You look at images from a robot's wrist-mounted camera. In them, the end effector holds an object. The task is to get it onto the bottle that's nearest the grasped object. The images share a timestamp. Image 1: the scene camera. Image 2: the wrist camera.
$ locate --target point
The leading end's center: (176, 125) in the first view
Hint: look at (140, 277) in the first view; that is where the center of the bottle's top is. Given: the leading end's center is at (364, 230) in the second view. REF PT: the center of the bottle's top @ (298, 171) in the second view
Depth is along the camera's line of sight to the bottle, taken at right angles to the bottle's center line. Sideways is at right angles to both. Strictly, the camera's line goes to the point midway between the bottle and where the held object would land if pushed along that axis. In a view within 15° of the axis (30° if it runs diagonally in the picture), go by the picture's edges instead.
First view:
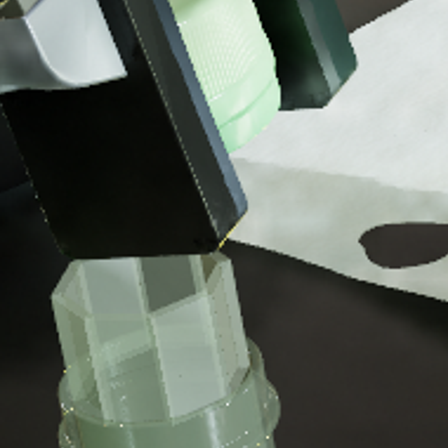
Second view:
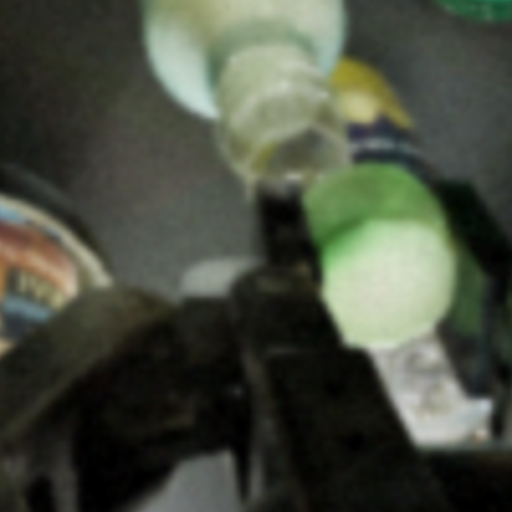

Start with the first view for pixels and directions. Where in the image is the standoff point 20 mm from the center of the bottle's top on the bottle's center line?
(110, 122)

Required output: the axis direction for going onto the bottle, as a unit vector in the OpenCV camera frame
[0.14, 0.87, 0.47]

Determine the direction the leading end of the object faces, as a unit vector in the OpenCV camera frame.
[0.26, 0.84, 0.48]

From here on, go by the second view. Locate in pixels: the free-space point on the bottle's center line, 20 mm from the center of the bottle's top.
(320, 233)

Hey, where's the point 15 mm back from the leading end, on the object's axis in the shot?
(380, 274)

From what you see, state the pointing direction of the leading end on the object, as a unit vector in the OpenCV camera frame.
[-0.01, -0.41, 0.91]

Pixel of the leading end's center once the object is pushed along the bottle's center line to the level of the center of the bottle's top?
(344, 183)

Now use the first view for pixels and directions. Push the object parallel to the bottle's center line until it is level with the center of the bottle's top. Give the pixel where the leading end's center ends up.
(198, 243)

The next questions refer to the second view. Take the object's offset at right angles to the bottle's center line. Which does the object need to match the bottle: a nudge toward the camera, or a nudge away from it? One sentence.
It needs a nudge toward the camera.

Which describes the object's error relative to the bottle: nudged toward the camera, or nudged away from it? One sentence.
It's nudged away from the camera.

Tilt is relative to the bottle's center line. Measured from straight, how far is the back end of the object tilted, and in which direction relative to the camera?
7°, toward the camera

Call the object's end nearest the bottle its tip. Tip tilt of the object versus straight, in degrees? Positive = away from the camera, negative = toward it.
+7°

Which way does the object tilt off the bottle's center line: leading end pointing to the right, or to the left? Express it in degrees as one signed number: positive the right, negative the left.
1
